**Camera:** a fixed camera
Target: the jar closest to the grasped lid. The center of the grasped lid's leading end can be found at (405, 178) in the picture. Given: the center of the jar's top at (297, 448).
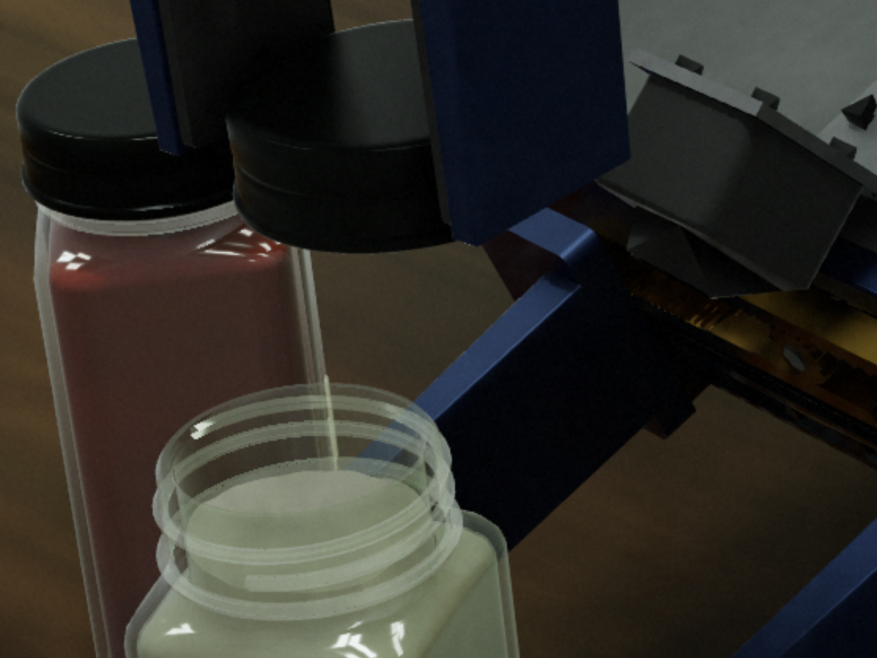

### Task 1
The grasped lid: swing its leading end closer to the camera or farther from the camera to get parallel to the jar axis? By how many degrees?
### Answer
0°
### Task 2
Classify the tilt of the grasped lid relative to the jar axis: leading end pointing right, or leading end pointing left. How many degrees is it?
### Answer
1° right
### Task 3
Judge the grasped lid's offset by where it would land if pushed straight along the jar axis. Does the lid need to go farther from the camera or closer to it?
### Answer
Farther from the camera, by 6.6 mm.
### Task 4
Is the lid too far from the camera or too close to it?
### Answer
Too close to the camera, by 6.6 mm.
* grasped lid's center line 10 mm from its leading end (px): (394, 102)
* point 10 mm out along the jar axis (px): (287, 377)
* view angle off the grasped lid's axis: 66°
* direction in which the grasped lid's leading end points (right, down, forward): [0.14, 0.89, 0.43]
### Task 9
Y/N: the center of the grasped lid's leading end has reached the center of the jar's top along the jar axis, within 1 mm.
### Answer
no
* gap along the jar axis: 37.6 mm
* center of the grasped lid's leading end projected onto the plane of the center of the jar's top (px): (439, 454)
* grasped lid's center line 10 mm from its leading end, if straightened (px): (396, 102)
